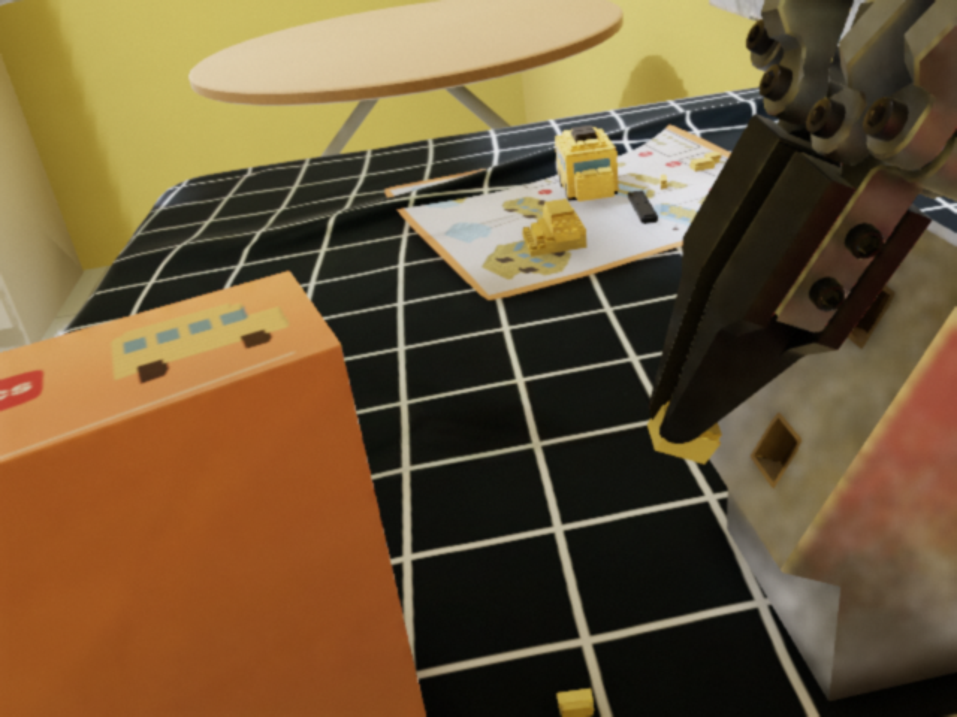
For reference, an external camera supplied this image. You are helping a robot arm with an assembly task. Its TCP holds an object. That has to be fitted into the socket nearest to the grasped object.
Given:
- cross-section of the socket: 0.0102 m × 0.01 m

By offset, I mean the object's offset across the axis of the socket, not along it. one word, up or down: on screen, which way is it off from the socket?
down
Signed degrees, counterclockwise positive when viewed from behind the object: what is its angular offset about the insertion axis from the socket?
-11
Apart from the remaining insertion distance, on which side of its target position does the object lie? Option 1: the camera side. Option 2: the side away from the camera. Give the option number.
1
